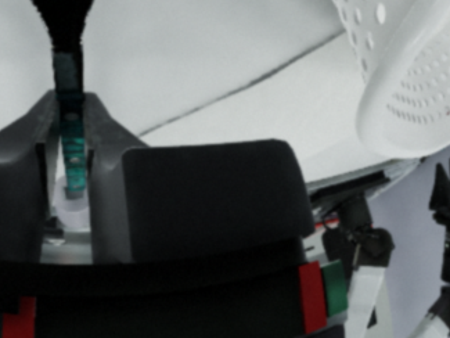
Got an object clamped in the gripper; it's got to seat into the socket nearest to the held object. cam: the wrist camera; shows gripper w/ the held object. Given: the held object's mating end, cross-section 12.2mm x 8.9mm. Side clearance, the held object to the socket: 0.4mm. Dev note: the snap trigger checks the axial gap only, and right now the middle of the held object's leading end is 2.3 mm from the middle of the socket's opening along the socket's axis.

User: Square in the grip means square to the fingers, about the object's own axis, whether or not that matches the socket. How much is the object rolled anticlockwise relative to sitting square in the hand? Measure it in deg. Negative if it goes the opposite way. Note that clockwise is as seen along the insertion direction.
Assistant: +5
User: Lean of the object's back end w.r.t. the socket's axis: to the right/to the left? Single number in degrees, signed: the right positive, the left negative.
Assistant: +1
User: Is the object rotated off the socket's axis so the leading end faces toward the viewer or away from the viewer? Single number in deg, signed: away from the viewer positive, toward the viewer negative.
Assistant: +2
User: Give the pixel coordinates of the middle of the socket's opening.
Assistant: (73, 192)
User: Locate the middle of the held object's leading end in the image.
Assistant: (76, 186)
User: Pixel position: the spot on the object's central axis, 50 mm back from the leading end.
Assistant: (74, 158)
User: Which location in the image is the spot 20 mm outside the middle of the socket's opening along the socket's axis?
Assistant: (71, 182)
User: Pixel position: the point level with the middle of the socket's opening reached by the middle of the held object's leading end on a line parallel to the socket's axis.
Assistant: (76, 187)
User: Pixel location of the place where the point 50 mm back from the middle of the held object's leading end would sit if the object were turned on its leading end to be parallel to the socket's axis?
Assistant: (73, 155)
